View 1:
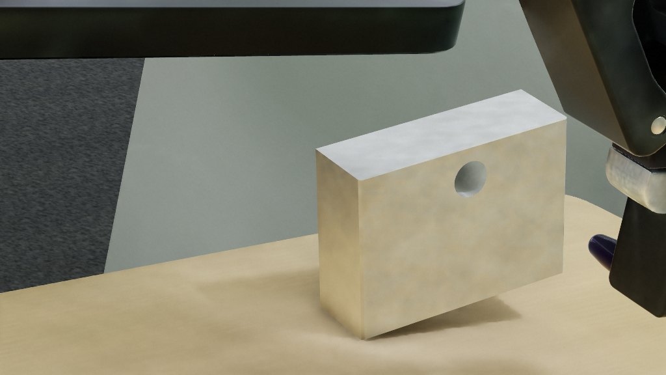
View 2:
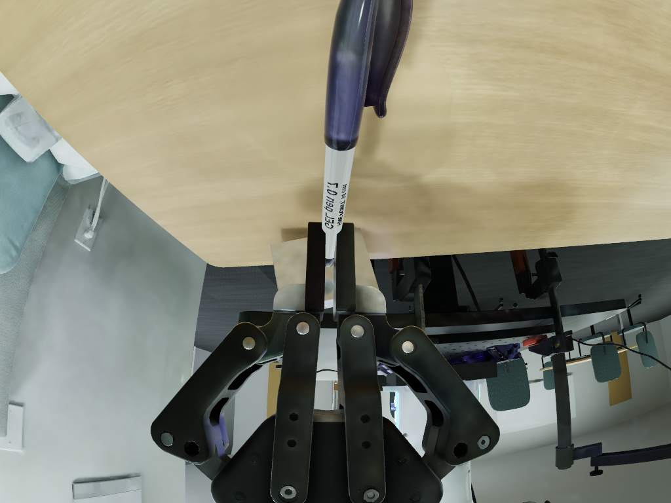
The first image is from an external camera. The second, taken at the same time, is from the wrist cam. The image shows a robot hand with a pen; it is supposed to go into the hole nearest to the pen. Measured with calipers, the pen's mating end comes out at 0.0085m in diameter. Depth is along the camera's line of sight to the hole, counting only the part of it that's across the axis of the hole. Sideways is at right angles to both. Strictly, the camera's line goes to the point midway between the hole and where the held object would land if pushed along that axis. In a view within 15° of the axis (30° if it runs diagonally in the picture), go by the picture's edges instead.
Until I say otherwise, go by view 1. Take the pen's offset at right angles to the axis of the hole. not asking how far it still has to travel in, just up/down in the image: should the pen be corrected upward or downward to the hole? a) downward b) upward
a

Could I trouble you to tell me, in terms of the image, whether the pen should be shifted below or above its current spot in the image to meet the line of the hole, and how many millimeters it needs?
Below, 4.4 mm
